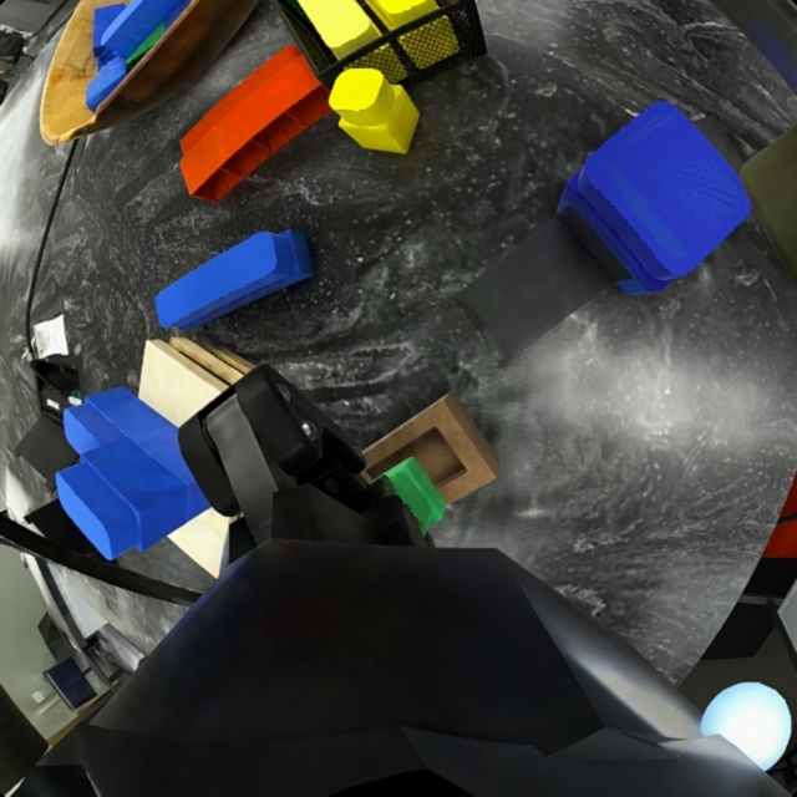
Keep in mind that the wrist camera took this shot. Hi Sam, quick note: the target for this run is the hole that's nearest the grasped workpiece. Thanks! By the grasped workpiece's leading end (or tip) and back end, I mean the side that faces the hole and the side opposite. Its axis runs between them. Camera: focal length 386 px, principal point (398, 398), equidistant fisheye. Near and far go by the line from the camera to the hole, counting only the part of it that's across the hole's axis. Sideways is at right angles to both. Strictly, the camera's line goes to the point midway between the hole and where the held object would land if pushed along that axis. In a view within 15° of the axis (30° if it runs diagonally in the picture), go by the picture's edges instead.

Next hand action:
Swing the grasped workpiece's back end 2° left and 6° away from the camera, pivoting on its leading end. Shift the grasped workpiece 1 mm right and 10 mm toward the camera. Then slide it straight in.
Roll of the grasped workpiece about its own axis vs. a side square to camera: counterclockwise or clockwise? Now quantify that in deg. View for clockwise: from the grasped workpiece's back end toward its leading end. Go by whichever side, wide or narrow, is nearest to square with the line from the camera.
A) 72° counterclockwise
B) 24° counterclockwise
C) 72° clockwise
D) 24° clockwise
D
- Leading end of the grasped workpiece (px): (382, 508)
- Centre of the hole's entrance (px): (408, 475)
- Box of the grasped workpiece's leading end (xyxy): [323, 455, 447, 552]
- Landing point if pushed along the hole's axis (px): (399, 486)
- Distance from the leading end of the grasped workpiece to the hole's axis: 10 mm
